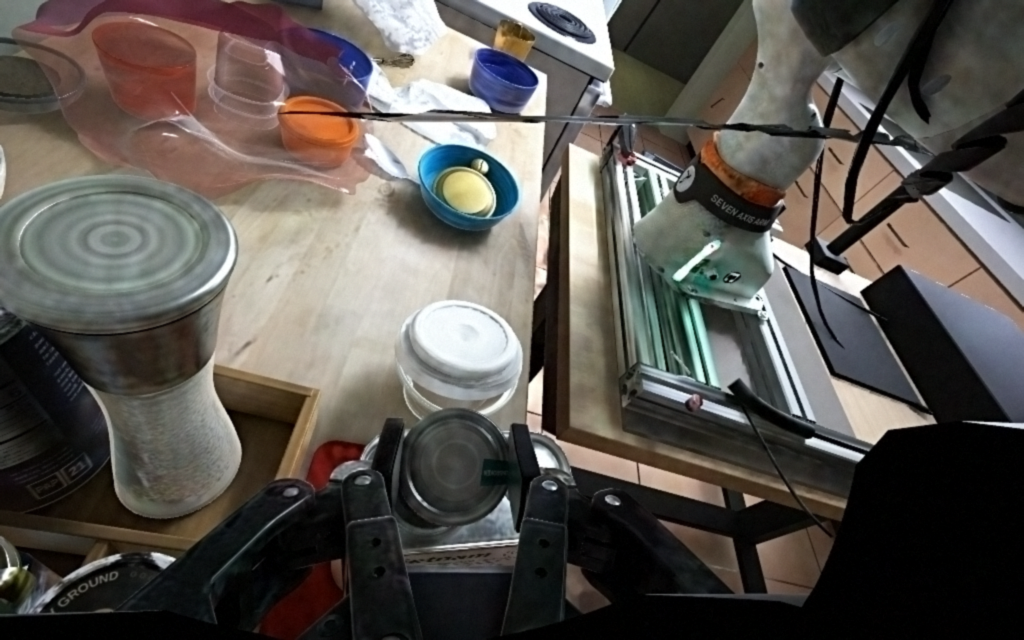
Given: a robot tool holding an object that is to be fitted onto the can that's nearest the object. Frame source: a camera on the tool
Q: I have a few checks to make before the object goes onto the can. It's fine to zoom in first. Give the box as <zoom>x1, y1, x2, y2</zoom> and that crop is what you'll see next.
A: <zoom>340, 370, 570, 600</zoom>
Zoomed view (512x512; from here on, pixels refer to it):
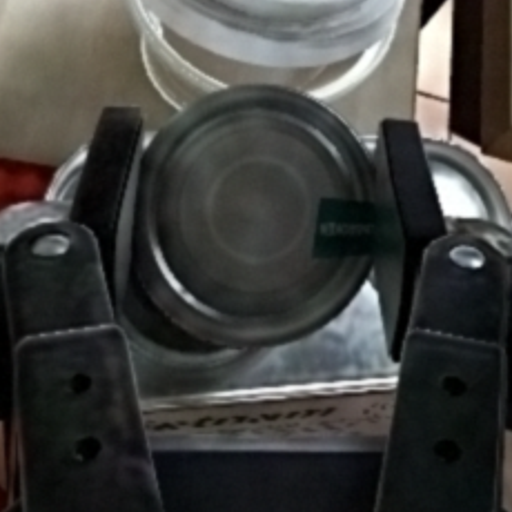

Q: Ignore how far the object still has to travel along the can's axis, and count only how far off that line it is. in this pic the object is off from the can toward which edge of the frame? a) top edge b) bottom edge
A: b

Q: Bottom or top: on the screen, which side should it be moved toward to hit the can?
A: top

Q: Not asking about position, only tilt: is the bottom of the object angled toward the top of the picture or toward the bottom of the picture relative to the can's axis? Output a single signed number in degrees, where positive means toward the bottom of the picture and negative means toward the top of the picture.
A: -14

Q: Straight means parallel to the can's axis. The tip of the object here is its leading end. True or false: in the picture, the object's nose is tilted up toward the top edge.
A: True

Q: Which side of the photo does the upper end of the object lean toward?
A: The left.

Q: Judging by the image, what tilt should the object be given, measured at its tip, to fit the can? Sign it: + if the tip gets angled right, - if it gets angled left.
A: -10°

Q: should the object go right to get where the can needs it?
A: yes

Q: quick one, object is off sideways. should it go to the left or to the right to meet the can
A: to the right

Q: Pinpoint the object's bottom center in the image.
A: [251, 218]

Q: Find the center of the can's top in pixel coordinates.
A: [208, 243]

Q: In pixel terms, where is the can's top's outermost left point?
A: [118, 229]

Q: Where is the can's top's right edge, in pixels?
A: [293, 256]

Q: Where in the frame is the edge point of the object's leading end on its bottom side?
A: [238, 349]

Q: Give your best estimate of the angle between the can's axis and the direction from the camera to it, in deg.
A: 25 deg

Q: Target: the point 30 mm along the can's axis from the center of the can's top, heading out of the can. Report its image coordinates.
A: [250, 188]

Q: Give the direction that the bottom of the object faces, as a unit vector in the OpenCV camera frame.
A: [-0.21, 0.42, 0.88]

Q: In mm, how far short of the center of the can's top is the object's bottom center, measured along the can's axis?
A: 40.8 mm

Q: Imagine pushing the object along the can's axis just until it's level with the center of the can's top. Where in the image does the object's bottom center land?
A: [192, 292]
